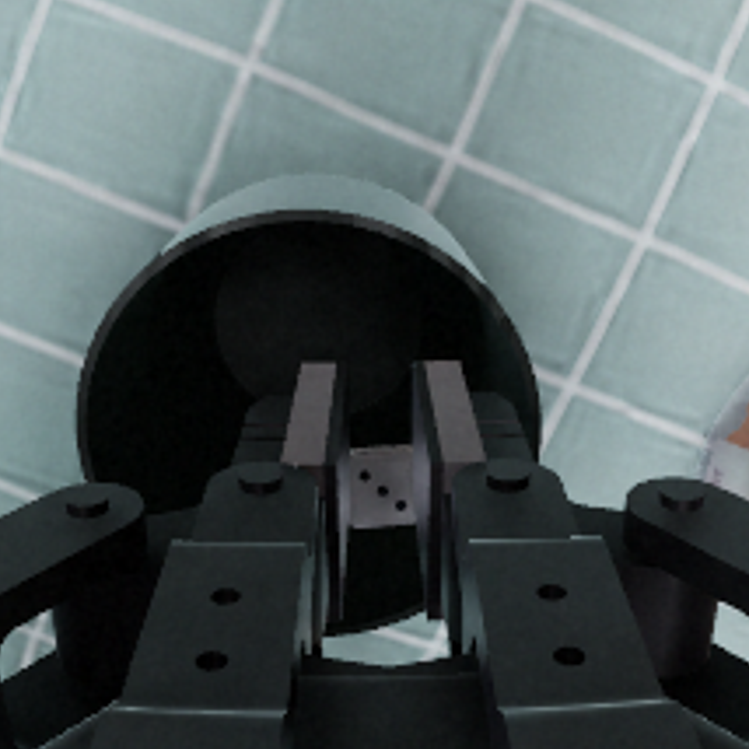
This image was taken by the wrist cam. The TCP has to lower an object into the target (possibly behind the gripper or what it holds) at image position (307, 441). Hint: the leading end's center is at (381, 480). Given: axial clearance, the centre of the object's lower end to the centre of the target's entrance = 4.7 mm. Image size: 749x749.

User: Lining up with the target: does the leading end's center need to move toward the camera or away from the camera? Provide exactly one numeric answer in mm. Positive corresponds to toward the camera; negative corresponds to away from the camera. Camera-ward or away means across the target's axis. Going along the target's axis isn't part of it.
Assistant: +5

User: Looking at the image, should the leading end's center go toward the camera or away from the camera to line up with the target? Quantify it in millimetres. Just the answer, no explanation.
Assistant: Toward, 5 mm

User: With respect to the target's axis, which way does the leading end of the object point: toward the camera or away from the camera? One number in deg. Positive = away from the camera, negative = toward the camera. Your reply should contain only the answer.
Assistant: +18
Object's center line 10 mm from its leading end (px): (382, 489)
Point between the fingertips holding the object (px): (382, 442)
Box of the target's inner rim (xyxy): [86, 220, 530, 628]
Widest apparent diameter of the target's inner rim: 445 px
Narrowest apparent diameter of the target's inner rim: 405 px
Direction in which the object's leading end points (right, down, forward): [0.00, 0.08, 1.00]
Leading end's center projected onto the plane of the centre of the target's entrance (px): (380, 468)
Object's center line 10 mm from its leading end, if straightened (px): (383, 509)
